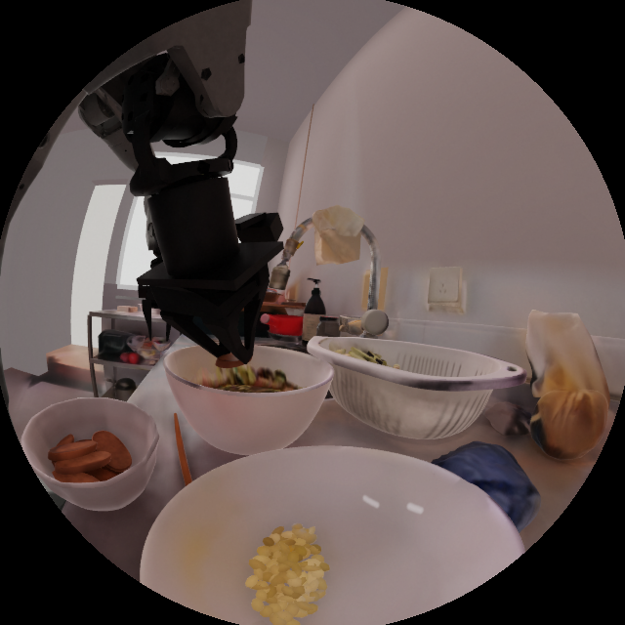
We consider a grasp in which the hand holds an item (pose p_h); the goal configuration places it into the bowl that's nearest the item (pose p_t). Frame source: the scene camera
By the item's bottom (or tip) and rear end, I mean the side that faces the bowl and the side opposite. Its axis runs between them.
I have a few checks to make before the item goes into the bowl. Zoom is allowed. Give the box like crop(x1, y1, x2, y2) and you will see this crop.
crop(30, 150, 400, 520)
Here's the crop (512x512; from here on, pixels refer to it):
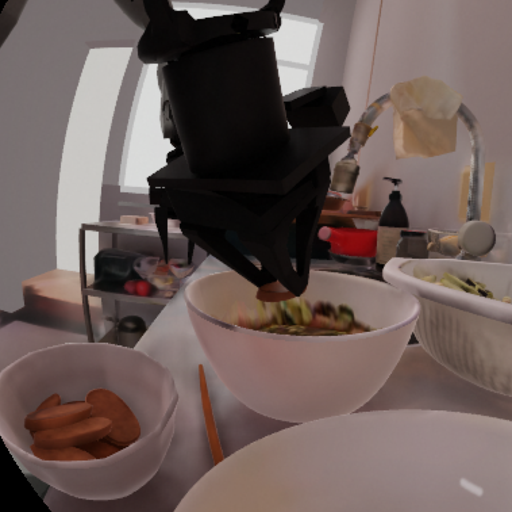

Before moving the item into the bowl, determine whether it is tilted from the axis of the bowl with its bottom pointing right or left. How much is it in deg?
Left, 0.2 degrees

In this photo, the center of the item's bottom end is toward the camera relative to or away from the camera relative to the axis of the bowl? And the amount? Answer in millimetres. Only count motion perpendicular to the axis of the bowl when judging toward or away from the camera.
Hard to tell from this view: probably between 30.0 mm toward and 13.0 mm toward. I'd look again from closer, or from another side.
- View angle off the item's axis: 75.3 degrees
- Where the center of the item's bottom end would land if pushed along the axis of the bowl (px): [282, 298]
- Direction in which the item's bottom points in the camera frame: [-0.09, 1.00, 0.00]
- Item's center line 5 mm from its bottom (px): [282, 286]

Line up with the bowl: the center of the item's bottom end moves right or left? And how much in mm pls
Right, 14.5 mm

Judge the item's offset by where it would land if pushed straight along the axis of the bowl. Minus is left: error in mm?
-14.5 mm
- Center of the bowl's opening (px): [302, 291]
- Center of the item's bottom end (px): [282, 293]
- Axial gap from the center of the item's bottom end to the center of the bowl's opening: 3.1 mm
